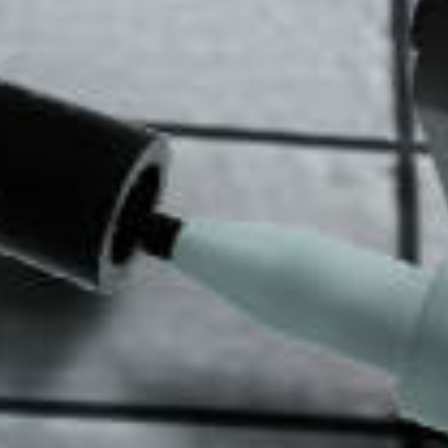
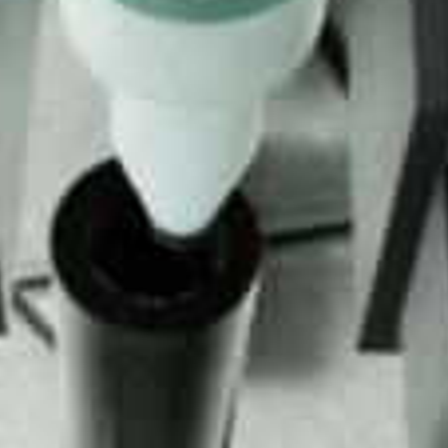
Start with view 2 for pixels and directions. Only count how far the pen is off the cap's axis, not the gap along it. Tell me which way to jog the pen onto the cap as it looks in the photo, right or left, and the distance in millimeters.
Left, 1.7 millimeters
